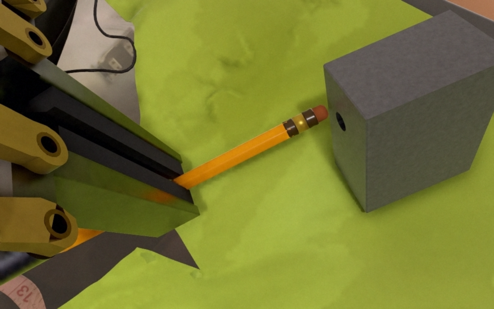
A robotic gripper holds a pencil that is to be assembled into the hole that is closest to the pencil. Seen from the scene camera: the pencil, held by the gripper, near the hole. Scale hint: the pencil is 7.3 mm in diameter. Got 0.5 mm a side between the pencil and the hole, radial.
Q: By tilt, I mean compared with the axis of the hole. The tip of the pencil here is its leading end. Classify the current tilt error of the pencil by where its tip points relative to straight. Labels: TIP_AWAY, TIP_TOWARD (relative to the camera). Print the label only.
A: TIP_TOWARD
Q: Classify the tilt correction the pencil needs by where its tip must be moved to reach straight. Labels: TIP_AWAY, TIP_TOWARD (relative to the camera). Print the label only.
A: TIP_AWAY
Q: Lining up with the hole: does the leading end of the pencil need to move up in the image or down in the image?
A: Down
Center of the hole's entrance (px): [340, 121]
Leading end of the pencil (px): [326, 109]
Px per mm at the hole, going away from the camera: 0.7
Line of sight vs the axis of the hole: 75°
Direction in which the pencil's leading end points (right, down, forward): [0.89, -0.45, -0.12]
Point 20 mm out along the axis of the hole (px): [294, 141]
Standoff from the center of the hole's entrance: 3.0 mm
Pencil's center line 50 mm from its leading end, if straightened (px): [211, 159]
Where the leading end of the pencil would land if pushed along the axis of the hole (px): [333, 106]
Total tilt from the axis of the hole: 7°
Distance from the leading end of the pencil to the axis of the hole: 6.6 mm
